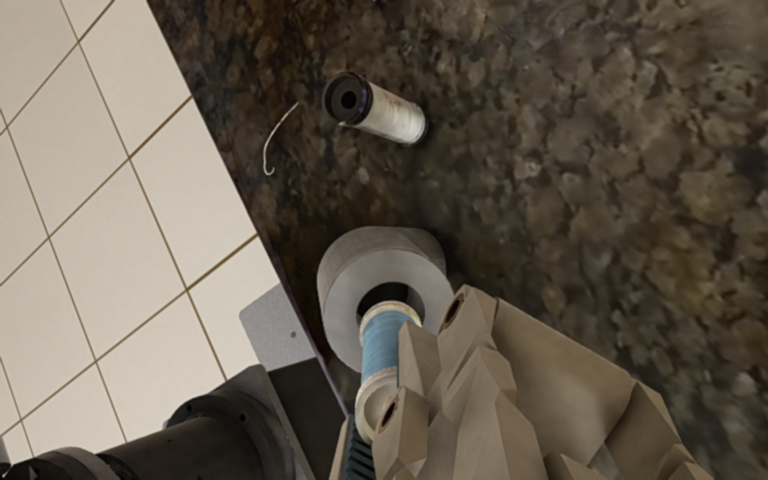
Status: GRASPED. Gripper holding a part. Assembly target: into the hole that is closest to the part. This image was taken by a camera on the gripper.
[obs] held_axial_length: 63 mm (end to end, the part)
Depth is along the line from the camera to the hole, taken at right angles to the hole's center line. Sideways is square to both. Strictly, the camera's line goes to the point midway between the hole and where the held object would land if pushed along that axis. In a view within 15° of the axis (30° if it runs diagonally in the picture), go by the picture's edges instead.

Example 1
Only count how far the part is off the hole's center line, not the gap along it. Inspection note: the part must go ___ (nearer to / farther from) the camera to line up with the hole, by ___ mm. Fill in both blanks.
Nearer to, 3.9 mm
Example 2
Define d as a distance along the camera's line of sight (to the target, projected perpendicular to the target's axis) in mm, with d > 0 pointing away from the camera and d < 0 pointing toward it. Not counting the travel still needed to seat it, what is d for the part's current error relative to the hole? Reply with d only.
3.9
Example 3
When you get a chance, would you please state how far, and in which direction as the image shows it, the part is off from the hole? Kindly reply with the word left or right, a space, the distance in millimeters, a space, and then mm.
left 2.3 mm
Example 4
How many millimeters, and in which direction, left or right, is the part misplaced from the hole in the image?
2.3 mm, left
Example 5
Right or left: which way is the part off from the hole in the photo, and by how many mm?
Left, 2.3 mm
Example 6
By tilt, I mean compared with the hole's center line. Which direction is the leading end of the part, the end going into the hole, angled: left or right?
right
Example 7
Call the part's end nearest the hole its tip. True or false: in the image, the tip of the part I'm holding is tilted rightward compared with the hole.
True
